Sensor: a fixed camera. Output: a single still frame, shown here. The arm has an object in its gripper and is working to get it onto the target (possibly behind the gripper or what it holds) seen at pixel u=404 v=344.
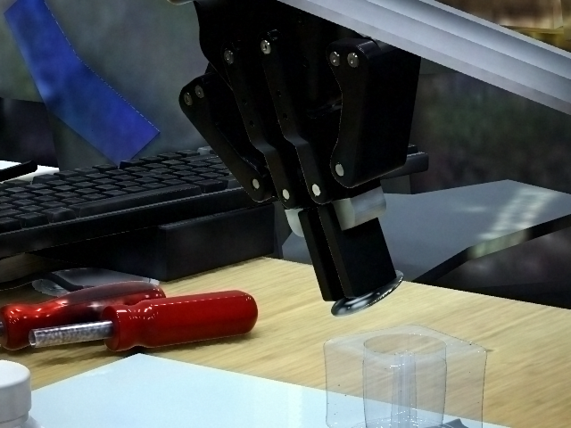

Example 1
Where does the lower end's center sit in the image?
[367, 294]
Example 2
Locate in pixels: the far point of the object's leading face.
[366, 282]
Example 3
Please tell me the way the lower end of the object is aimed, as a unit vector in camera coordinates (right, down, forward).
[0.48, 0.85, 0.23]
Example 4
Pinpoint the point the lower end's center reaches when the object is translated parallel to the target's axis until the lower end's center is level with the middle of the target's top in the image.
[367, 326]
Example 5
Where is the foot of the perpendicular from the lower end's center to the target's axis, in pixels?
[405, 311]
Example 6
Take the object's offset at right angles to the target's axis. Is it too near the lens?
No
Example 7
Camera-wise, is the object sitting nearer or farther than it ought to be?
farther
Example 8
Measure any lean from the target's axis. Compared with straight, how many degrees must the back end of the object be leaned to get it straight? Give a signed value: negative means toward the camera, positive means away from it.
+5°
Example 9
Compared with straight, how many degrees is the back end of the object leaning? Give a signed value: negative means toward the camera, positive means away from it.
-5°
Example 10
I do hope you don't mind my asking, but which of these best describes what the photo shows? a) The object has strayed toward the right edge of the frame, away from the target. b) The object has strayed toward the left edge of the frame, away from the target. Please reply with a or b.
b
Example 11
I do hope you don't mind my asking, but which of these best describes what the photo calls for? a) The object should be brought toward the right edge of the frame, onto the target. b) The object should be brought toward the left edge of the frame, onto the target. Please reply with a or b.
a
